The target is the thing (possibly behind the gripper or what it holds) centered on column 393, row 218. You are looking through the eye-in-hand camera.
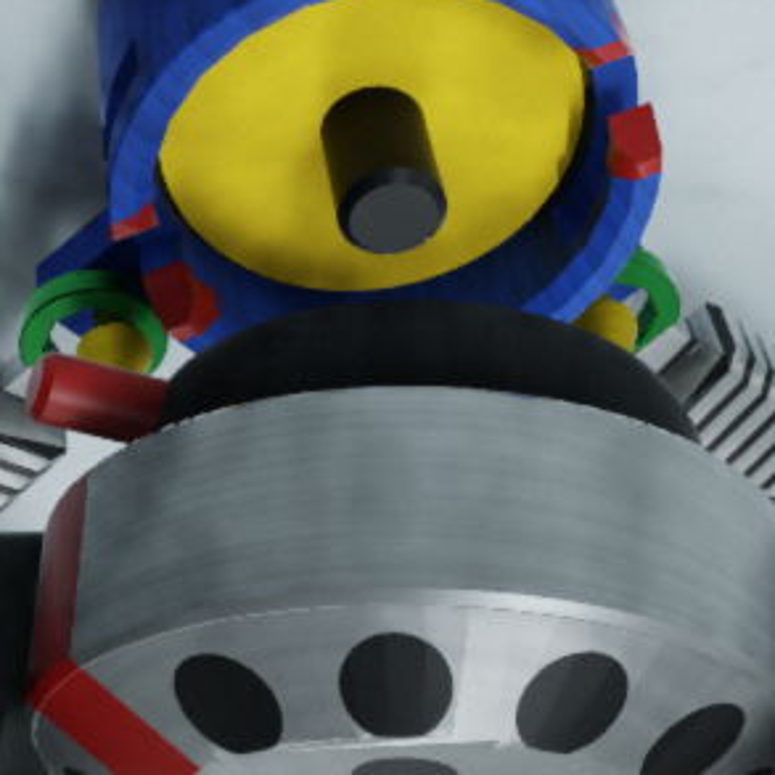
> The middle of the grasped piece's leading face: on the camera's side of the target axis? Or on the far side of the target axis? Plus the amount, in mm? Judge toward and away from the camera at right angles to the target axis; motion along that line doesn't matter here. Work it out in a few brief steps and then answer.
Leading end at (415, 436), target at (393, 218)
Gap along the axis ≈ 40.6 mm
Pushed straight on, it lands at (354, 157)
Its miss has a component of 68.0 px towards the camera
Scale that way ≈ 7.33 px/mm
Offset = 68.0 / 7.33 = 9.3 mm
Answer: camera's side, 9.3 mm
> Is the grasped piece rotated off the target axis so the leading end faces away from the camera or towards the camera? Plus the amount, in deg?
towards, 14°
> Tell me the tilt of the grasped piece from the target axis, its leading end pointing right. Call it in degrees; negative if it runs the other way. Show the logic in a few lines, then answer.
Leading end at (415, 436)
20 mm back along its center line: (414, 649)
If it were straight, that would be at (454, 612)
The difference has a component of 48.2 px left
At about 12.16 px/mm, that's 48.2 / 12.16 = 4.0 mm
Its rear end leans asin(4.0 / 20) = 12° that way, so its leading end points right
Answer: +12
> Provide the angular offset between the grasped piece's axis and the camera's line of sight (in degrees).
62°
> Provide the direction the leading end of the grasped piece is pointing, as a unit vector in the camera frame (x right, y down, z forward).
[0.03, -0.83, 0.55]
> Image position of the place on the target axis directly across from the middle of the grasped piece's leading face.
(459, 498)
